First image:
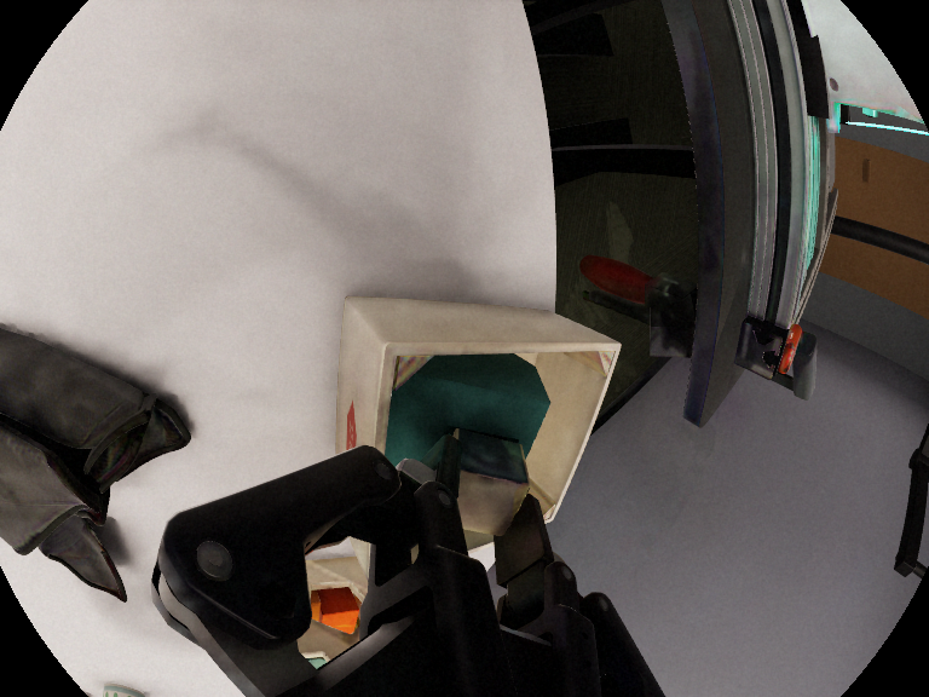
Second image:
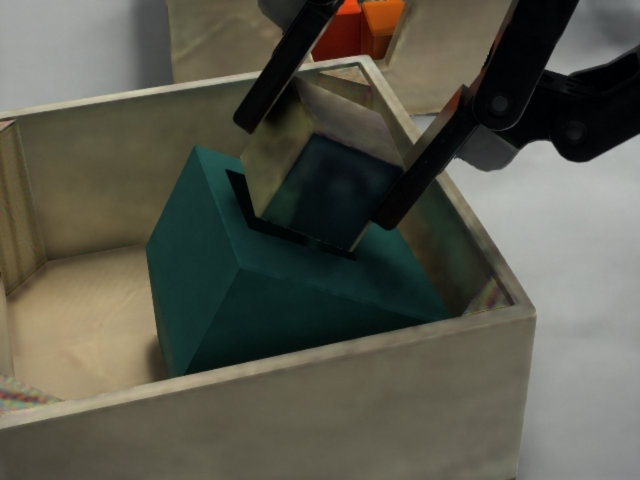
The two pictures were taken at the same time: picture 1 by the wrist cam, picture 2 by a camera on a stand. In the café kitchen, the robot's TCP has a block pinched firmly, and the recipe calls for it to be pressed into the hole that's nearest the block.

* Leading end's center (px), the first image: (478, 462)
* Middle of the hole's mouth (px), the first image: (473, 460)
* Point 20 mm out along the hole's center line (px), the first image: (474, 492)
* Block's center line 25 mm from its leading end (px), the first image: (480, 501)
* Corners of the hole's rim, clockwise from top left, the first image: (446, 424), (519, 439), (497, 490), (430, 479)
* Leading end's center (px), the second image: (294, 204)
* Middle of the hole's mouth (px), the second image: (289, 214)
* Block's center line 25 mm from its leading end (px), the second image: (342, 128)
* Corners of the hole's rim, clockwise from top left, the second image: (224, 168), (325, 201), (357, 262), (249, 228)
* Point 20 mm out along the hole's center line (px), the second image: (323, 151)
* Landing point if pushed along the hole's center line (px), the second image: (287, 217)
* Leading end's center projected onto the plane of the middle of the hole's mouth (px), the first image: (478, 456)
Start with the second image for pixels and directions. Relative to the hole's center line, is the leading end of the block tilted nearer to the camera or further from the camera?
Further
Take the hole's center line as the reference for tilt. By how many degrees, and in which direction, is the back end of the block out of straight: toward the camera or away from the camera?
3°, toward the camera
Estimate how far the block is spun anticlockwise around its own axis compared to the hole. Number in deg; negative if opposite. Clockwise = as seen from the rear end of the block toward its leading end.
-2
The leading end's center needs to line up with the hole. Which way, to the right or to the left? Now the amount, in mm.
Right, 0.1 mm
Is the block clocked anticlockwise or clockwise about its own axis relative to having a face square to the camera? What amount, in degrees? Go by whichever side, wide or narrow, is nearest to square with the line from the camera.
Anticlockwise, 26 degrees
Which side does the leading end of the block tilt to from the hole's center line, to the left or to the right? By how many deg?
Left, 4 degrees
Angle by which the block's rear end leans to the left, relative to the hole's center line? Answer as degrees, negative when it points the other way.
-4
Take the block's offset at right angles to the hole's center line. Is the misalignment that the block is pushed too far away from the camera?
No
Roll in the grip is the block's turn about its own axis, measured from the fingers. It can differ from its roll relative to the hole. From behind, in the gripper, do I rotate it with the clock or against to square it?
with
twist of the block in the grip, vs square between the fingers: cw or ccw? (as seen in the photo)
ccw
